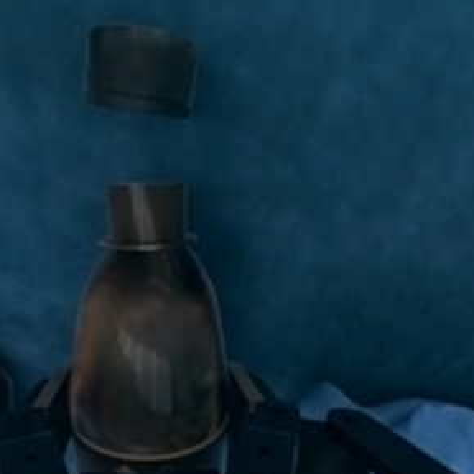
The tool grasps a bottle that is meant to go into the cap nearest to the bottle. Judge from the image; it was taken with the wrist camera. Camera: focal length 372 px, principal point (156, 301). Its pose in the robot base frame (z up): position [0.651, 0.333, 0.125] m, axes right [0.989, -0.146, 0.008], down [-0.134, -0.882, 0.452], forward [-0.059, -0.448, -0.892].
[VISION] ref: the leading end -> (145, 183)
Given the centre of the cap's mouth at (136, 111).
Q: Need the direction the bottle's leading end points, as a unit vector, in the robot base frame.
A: [0.13, 0.98, -0.15]
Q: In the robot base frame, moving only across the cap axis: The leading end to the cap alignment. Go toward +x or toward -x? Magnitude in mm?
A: -x, 5 mm
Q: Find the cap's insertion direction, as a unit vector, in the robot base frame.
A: [0.28, 0.96, -0.01]
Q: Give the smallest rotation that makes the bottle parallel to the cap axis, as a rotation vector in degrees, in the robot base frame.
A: [8, -2, -9]
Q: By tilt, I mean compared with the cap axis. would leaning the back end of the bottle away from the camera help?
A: yes
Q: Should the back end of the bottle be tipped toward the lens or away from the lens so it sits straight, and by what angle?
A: Away from the lens, 9°
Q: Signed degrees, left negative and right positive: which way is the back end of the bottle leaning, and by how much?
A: +8°
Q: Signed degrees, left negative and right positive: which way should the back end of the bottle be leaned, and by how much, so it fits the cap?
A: -8°
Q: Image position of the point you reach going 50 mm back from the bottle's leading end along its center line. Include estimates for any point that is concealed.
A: (149, 331)
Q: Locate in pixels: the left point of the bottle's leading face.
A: (105, 183)
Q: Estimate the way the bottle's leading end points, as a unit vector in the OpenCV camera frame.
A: [-0.02, -0.95, -0.31]
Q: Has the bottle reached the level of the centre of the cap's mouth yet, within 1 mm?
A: No
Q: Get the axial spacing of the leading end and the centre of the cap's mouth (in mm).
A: 19 mm
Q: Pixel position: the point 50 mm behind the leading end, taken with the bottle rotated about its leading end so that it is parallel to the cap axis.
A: (129, 321)
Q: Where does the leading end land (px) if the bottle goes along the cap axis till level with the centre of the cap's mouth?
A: (154, 114)
